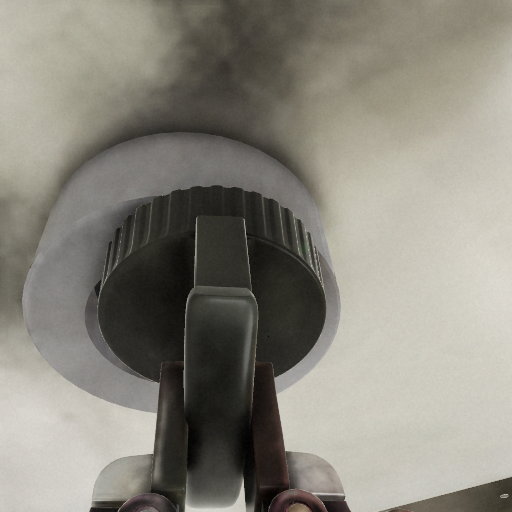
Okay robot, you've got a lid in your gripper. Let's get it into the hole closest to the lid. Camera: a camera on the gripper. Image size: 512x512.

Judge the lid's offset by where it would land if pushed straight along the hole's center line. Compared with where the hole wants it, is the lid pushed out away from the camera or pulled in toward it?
Pulled in

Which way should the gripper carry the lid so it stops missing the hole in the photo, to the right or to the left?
It should carry it to the left.

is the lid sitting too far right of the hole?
yes
